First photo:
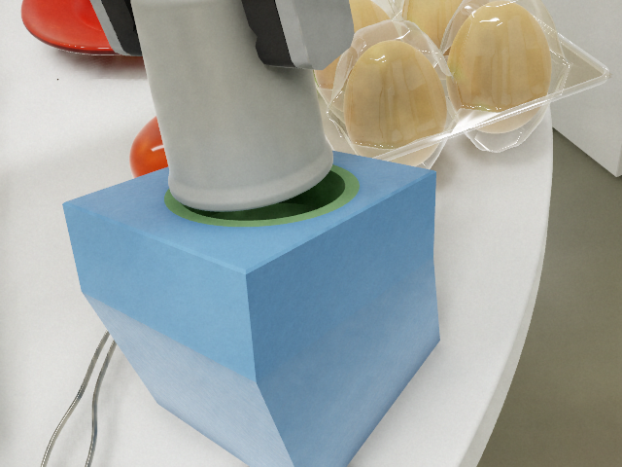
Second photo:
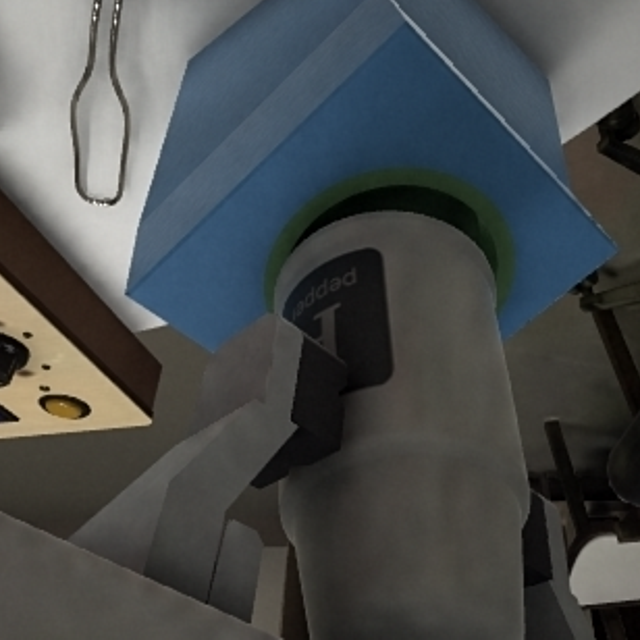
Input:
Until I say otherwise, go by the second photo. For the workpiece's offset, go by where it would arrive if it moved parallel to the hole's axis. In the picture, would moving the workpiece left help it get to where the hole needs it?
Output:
No

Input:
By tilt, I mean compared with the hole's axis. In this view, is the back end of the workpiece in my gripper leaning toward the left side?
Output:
Yes

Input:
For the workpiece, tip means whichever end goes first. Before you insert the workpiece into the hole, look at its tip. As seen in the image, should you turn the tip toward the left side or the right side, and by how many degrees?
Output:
The left side, 8 degrees

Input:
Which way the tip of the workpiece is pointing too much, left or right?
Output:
It points too much to the right.

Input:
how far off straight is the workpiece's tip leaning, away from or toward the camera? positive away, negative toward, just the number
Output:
-4°

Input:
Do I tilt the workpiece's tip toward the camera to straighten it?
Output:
No.
